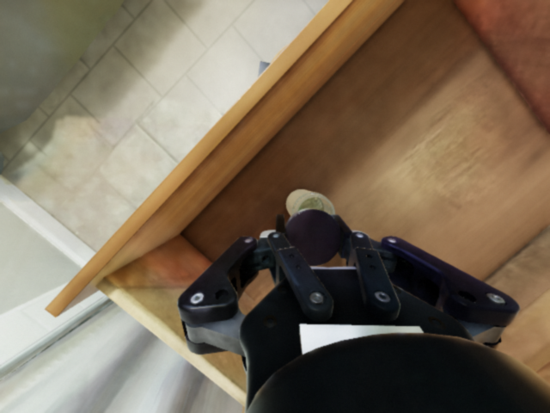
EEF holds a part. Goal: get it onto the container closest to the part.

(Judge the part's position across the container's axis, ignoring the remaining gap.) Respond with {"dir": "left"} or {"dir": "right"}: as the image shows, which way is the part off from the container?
{"dir": "left"}
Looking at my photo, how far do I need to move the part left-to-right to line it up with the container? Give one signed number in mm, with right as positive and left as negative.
+9.5 mm
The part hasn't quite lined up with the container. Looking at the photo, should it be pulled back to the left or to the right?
It should be pulled back to the right.
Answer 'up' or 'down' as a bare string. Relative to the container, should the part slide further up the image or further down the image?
up
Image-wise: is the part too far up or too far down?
Too far down
